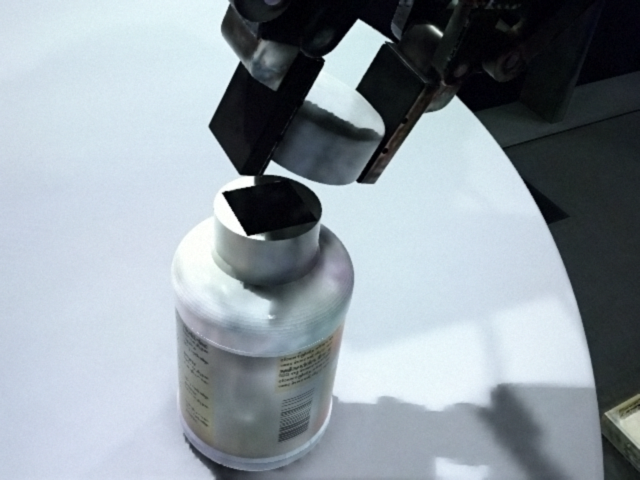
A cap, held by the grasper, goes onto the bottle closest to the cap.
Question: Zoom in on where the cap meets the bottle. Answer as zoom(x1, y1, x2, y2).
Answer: zoom(170, 50, 430, 310)
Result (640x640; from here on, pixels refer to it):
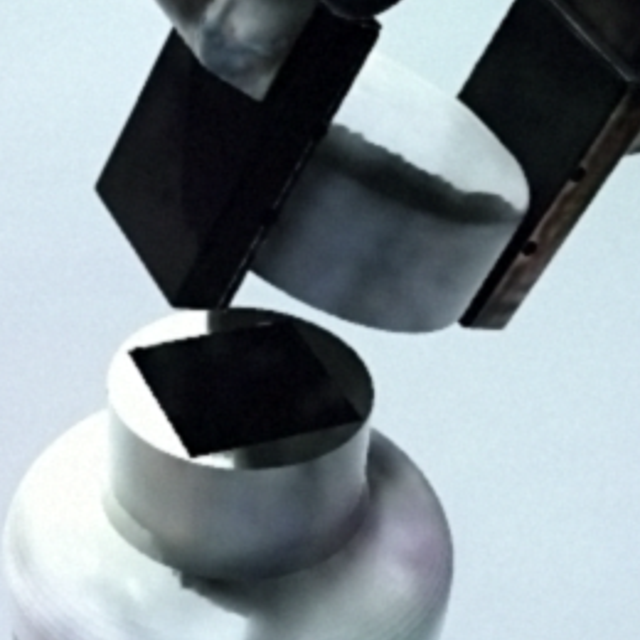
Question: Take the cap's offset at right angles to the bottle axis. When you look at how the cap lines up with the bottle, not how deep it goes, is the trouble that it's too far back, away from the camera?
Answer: Yes
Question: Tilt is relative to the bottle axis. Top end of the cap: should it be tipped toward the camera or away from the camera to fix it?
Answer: toward
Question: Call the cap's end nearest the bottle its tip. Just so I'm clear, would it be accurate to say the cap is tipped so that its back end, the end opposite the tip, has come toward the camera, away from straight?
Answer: No
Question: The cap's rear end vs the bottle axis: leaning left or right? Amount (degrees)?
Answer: right, 21°
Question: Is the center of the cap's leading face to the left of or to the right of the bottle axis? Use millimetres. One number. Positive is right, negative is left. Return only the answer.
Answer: +8
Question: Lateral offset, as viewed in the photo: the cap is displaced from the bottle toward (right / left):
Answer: Right
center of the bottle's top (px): (242, 383)
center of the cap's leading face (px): (322, 225)
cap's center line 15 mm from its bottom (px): (381, 120)
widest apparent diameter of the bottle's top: 268 px
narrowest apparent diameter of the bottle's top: 162 px
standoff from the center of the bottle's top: 13 mm
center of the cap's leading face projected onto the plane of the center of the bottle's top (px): (314, 312)
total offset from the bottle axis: 17 mm
